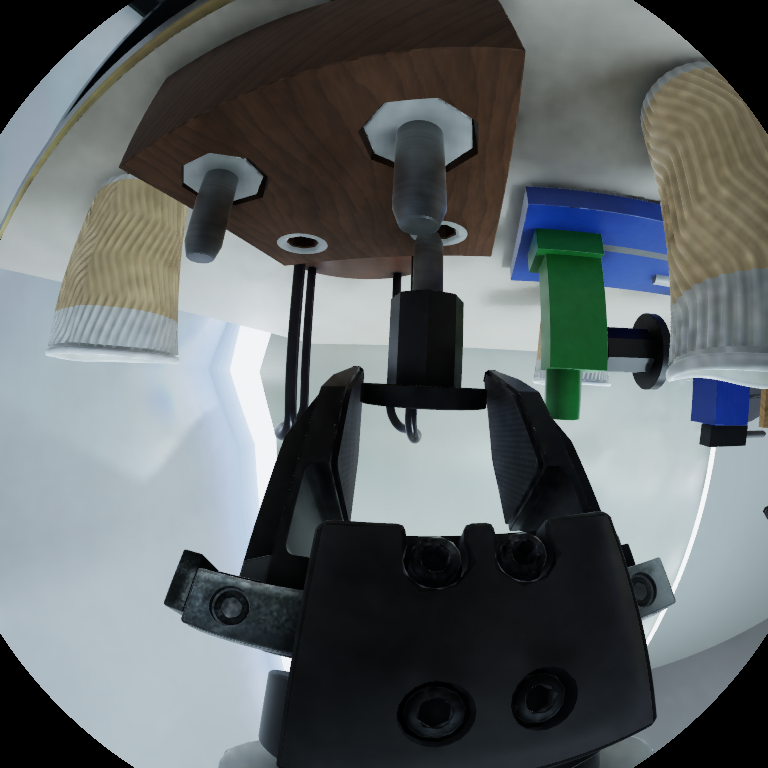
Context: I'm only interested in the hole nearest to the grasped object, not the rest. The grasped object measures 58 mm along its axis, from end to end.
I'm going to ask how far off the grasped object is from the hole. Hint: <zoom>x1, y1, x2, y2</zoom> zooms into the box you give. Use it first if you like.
<zoom>370, 180, 530, 340</zoom>
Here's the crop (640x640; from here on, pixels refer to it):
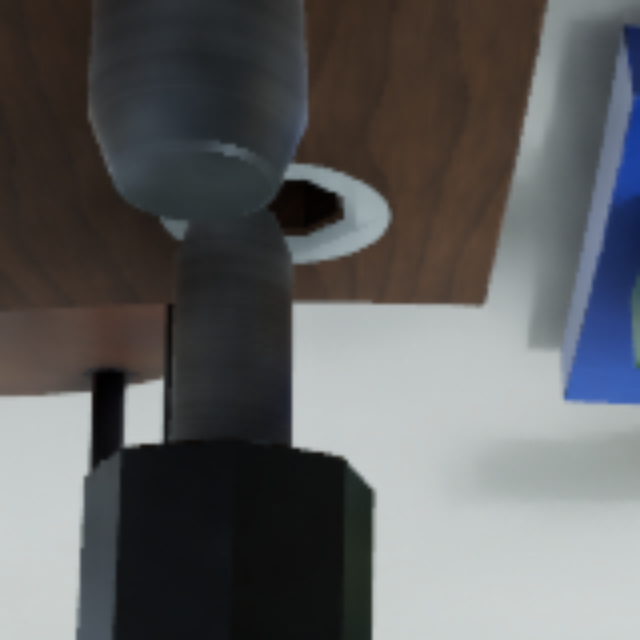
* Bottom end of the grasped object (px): (234, 217)
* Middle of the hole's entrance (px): (274, 216)
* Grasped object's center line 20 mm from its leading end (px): (230, 432)
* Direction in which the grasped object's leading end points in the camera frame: [0.05, -1.00, 0.00]
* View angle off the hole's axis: 63°
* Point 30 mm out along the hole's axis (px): (271, 547)

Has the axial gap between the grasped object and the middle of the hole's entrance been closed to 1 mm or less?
Yes
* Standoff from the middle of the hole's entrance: 0.5 mm
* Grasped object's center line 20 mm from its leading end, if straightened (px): (231, 433)
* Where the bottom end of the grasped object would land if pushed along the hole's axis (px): (234, 212)

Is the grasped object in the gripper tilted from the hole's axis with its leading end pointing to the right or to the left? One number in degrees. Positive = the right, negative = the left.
0
